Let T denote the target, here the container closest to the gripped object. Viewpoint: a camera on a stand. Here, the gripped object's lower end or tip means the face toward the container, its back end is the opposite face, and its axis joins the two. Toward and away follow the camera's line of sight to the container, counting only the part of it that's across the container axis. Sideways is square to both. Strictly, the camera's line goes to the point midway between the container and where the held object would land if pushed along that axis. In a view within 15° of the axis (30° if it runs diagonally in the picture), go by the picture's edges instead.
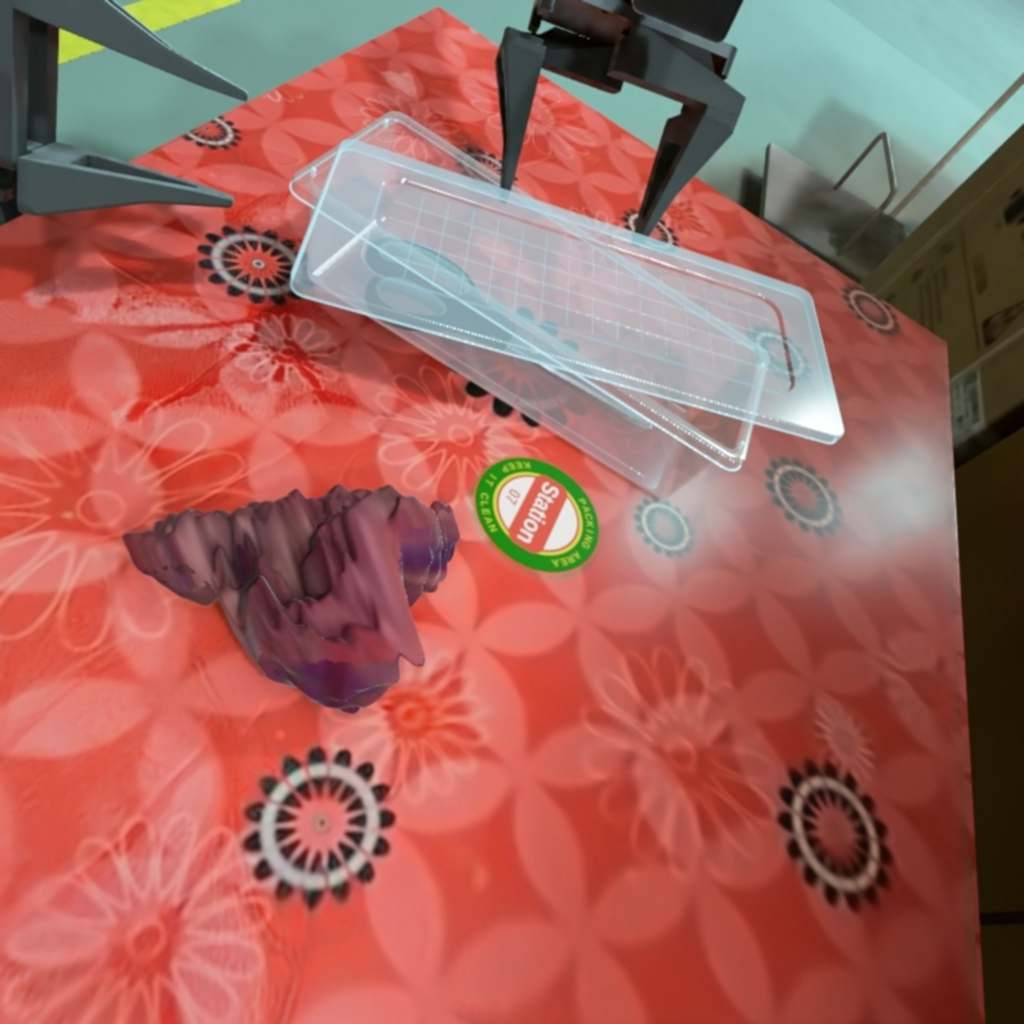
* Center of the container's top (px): (557, 275)
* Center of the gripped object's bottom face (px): (589, 296)
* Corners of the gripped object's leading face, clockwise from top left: (341, 146), (804, 298), (839, 447), (285, 293)
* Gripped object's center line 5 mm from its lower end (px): (592, 289)
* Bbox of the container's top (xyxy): [285, 106, 772, 469]
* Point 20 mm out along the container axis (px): (572, 246)
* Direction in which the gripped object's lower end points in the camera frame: [-0.29, 0.49, 0.82]
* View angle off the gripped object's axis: 54 degrees
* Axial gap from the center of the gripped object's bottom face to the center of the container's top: 15.0 mm
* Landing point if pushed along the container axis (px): (576, 316)

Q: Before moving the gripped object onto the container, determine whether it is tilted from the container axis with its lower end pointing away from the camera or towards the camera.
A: Away

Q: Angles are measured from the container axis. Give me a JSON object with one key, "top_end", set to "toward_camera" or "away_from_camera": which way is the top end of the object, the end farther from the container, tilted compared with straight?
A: {"top_end": "toward_camera"}

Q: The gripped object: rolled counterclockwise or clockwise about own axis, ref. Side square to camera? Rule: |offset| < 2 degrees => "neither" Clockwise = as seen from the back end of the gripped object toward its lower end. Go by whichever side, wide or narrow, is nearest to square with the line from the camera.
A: Counterclockwise

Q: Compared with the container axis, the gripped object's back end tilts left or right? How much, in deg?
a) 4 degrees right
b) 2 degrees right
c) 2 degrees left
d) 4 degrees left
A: d

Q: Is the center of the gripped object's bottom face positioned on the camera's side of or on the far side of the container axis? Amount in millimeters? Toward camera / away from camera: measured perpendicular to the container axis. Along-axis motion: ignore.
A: Camera's side, 24.3 mm

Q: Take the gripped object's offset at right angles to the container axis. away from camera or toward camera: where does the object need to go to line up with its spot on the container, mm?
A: away from camera, 24.3 mm

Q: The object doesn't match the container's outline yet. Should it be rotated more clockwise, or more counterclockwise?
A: It should be rotated more clockwise.

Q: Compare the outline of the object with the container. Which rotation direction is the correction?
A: Clockwise
